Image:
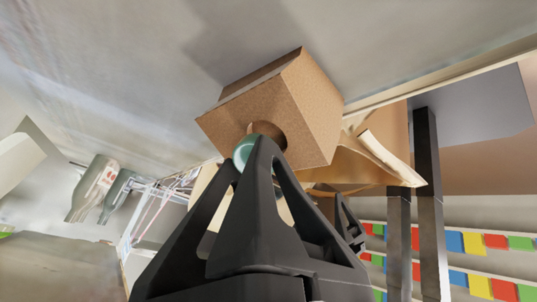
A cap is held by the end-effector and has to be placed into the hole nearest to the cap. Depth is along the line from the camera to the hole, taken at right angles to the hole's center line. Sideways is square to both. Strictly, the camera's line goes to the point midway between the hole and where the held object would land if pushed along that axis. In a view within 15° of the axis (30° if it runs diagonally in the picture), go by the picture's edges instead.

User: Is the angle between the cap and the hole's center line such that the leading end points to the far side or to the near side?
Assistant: far side
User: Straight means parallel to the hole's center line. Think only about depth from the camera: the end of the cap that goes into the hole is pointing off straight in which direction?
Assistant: Away from the camera
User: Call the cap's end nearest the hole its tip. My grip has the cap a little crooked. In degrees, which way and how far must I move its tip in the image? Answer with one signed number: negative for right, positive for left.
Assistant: -4.0°
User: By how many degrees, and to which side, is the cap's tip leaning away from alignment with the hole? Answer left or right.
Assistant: 4.0 degrees, left
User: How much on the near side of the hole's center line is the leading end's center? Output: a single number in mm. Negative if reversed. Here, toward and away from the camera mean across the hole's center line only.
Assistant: -5.1
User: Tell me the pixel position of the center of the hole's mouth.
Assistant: (266, 139)
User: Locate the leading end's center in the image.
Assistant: (258, 152)
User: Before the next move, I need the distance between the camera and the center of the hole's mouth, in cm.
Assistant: 13.9 cm
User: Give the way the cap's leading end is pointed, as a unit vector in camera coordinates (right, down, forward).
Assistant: [0.24, -0.48, 0.84]
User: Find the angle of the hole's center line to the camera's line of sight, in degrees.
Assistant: 45.0
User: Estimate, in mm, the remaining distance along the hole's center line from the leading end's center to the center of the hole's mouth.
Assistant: 8.9 mm
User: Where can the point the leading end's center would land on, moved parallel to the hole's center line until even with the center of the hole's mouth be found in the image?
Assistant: (264, 144)
